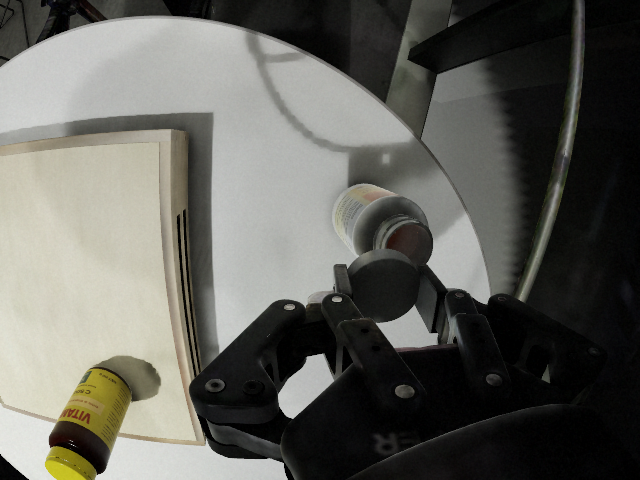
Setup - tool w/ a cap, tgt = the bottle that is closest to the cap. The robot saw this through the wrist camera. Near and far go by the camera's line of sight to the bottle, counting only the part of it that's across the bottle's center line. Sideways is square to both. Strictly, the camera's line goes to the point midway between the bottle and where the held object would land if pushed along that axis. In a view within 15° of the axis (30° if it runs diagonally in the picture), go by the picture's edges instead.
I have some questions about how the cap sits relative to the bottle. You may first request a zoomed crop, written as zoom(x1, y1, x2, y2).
zoom(240, 150, 480, 390)
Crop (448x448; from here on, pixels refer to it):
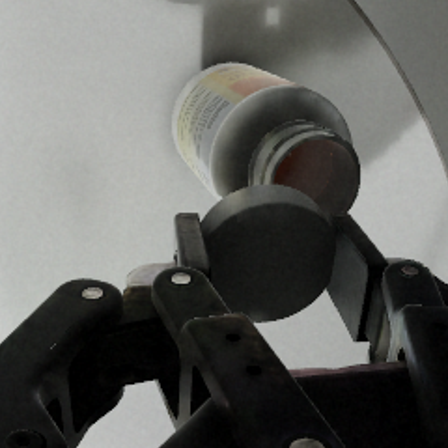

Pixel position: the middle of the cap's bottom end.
(261, 246)

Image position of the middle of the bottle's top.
(316, 185)

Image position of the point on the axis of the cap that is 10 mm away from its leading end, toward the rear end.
(268, 265)

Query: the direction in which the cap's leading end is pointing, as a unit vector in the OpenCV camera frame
[-0.02, -0.41, 0.91]

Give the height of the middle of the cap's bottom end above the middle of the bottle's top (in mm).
22 mm

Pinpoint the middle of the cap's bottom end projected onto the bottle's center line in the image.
(347, 209)

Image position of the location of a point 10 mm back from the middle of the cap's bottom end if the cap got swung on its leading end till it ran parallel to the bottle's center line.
(273, 260)

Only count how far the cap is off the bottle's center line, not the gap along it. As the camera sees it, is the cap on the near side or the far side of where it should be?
the near side

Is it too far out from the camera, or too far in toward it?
Too far in toward the camera, 14 mm.

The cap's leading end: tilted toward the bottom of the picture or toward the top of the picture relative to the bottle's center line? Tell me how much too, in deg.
up, 11 degrees

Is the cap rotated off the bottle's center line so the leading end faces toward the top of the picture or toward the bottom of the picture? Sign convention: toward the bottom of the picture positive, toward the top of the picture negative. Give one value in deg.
-11
